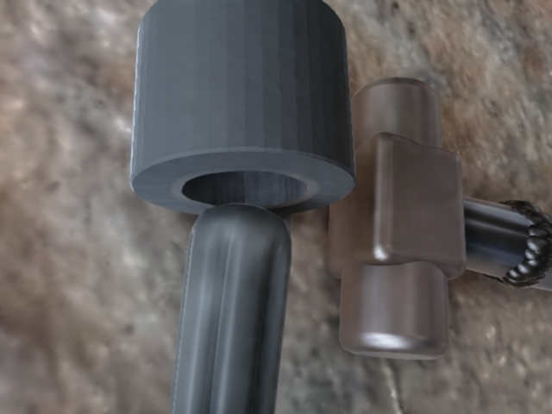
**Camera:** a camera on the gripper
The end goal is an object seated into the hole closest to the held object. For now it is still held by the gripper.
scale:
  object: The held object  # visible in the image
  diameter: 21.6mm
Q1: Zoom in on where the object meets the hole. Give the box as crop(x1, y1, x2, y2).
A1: crop(70, 74, 410, 414)
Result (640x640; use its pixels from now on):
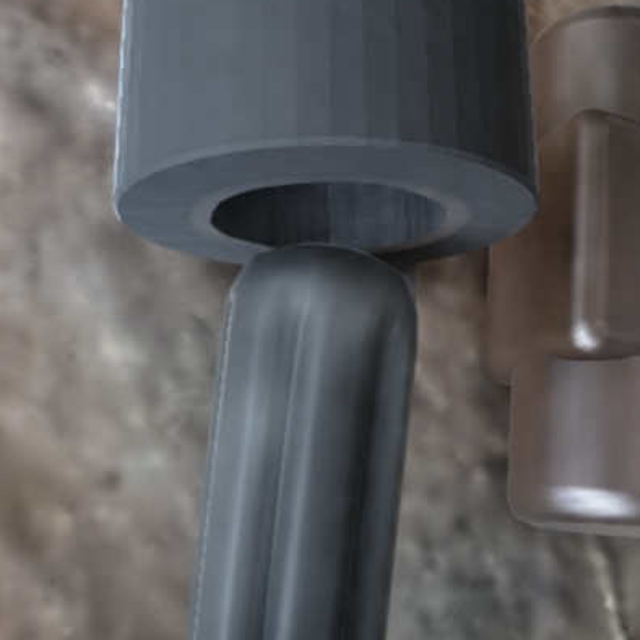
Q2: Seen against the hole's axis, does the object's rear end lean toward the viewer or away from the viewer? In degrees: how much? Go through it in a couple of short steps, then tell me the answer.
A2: If it were straight, the object would be seen about 75° from end-on
It's seen about 75° from end-on
Its rear end leans 75 - 75 = 0°
Answer: 0 deg
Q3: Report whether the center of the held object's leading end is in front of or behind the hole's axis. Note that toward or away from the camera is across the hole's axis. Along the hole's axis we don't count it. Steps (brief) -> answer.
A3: Leading end at (328, 255), hole at (329, 220)
Gap along the axis ≈ 2.7 mm
Pushed straight in, it lands at (328, 232)
Its miss has a component of 12.0 px away from the viewer
Scale that way ≈ 2.56 px/mm
Offset = 12.0 / 2.56 = 4.7 mm
Answer: Behind
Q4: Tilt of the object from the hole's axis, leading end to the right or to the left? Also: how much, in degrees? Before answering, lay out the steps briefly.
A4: Leading end at (328, 255)
30 mm back along its center line: (298, 534)
If it were straight, that would be at (330, 535)
The difference has a component of 32.7 px to the left
At about 9.7 px/mm, that's 32.7 / 9.7 = 3.4 mm
Its rear end leans asin(3.4 / 30) = 7° that way, so its leading end points to the right
Answer: 7 deg right
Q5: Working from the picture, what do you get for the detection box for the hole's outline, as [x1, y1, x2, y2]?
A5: [209, 181, 447, 251]
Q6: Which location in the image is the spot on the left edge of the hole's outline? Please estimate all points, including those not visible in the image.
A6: (209, 221)
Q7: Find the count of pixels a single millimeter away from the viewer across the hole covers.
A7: 2.7
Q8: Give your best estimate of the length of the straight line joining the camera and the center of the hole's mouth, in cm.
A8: 9.8 cm
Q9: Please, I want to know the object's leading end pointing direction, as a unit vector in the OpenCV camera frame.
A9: [0.09, -0.96, 0.28]
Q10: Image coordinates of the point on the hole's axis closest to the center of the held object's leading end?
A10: (329, 244)
